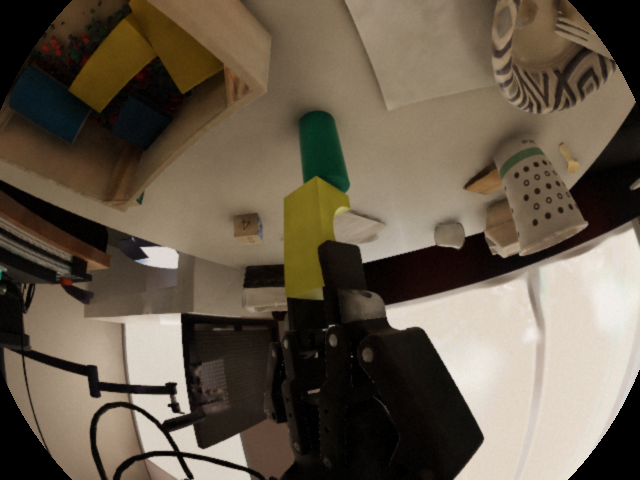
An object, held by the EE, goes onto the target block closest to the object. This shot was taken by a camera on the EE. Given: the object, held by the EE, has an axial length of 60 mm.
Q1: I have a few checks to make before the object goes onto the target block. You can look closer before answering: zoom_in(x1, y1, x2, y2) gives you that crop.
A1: zoom_in(230, 170, 420, 360)
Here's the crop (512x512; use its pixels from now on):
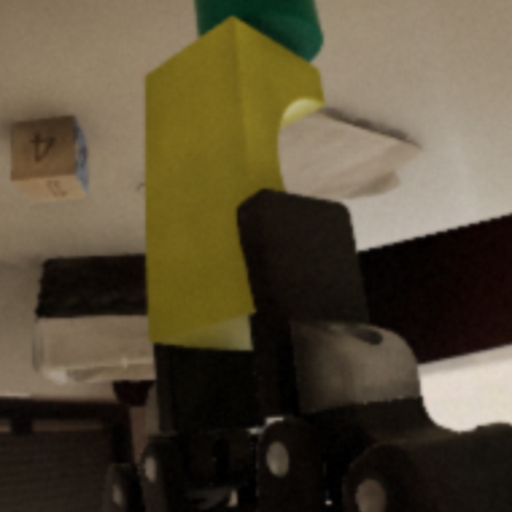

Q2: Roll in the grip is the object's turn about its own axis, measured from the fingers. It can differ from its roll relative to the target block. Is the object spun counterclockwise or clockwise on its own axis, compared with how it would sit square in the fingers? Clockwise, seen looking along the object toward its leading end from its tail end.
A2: Clockwise

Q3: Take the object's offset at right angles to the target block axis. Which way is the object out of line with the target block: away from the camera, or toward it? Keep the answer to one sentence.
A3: It is out of line away from the camera.

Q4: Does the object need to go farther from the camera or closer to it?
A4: Closer to the camera, by 1.9 mm.

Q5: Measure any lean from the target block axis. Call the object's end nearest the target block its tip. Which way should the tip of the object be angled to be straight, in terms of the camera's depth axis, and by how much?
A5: Toward the camera, 4°

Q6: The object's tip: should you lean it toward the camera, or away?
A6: toward

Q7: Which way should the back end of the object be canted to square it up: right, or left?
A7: It should be canted right.

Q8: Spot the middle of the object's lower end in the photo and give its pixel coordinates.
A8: (232, 72)

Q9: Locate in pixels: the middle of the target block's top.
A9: (262, 50)

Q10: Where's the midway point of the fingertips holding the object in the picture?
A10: (243, 232)

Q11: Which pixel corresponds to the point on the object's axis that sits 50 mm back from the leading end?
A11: (250, 284)

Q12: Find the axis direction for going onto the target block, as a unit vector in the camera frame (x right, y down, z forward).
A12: [-0.12, -0.93, 0.35]

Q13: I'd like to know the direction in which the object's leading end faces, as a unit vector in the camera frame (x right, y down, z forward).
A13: [-0.08, -0.91, 0.42]

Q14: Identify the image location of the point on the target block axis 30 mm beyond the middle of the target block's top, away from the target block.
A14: (281, 171)

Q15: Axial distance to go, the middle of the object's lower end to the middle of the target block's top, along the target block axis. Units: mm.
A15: 3.4 mm

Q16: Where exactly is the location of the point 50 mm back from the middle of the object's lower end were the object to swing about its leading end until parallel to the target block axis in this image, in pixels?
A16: (261, 287)

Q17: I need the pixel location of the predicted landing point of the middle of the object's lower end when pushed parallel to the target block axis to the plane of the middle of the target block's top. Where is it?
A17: (230, 59)
